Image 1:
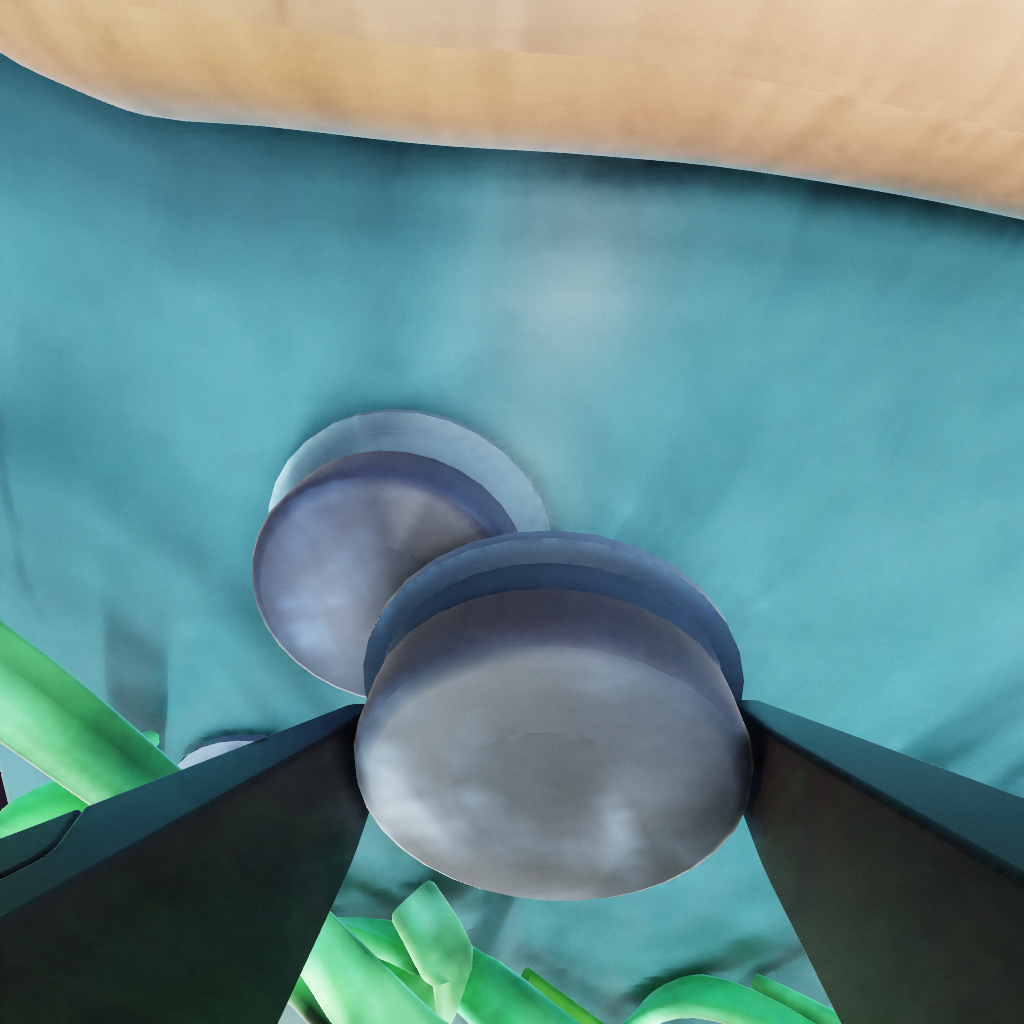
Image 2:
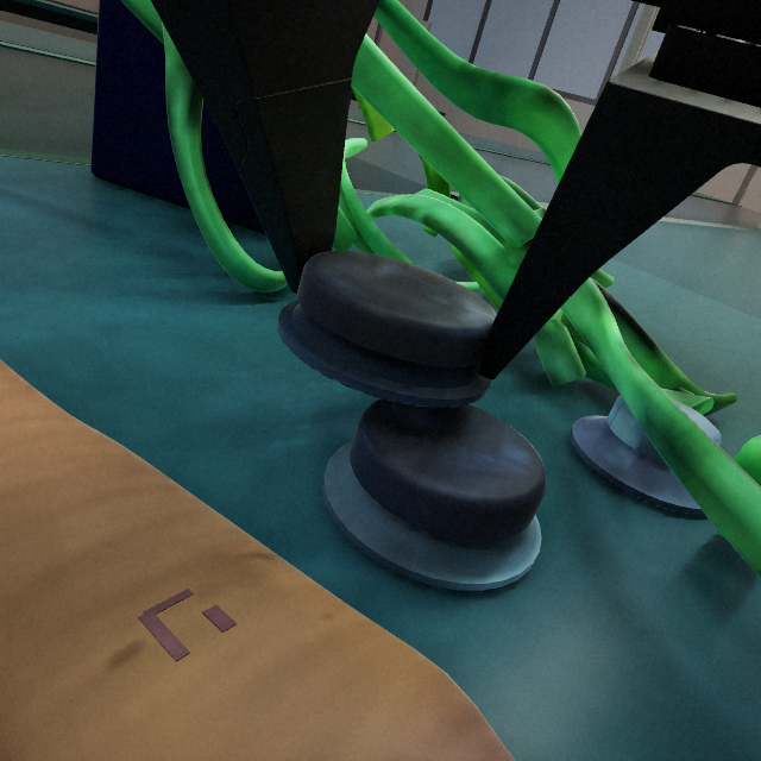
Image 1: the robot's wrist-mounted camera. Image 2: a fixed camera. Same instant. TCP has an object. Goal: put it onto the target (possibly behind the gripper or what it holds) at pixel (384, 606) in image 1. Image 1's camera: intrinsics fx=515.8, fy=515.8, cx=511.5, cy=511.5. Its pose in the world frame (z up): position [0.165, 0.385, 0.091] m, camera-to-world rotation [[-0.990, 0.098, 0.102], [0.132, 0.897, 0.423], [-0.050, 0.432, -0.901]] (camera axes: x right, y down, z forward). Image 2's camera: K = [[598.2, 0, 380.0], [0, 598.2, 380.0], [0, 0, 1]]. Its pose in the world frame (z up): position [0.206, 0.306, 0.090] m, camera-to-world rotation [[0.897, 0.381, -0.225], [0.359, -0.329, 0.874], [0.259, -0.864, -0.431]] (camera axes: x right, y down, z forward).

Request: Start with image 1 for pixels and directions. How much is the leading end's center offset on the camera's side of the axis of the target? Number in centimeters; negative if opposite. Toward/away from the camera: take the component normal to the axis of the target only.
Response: -0.20
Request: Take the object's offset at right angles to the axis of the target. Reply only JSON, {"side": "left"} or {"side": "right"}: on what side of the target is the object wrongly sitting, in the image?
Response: {"side": "right"}
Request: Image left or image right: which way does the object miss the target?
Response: Image right
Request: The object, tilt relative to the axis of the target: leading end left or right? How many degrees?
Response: 1 degree right
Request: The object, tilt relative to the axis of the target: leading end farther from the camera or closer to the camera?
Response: Closer
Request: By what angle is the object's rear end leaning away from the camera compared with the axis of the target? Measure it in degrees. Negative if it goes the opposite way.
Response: 2
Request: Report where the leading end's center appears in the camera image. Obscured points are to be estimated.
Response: (548, 685)
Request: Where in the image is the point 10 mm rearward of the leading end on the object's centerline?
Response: (548, 741)
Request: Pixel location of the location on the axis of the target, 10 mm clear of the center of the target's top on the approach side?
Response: (366, 647)
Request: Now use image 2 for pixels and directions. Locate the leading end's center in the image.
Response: (384, 351)
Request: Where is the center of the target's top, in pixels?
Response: (456, 438)
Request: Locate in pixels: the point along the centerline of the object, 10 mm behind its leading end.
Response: (395, 316)
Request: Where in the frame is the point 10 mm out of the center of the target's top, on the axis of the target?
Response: (470, 402)
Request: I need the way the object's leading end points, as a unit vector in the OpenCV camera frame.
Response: [-0.29, 0.87, 0.41]
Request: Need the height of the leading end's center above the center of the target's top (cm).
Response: 0.87
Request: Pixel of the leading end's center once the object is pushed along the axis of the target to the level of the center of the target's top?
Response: (375, 381)
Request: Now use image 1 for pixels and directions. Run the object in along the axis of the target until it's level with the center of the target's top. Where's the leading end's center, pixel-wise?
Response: (547, 647)
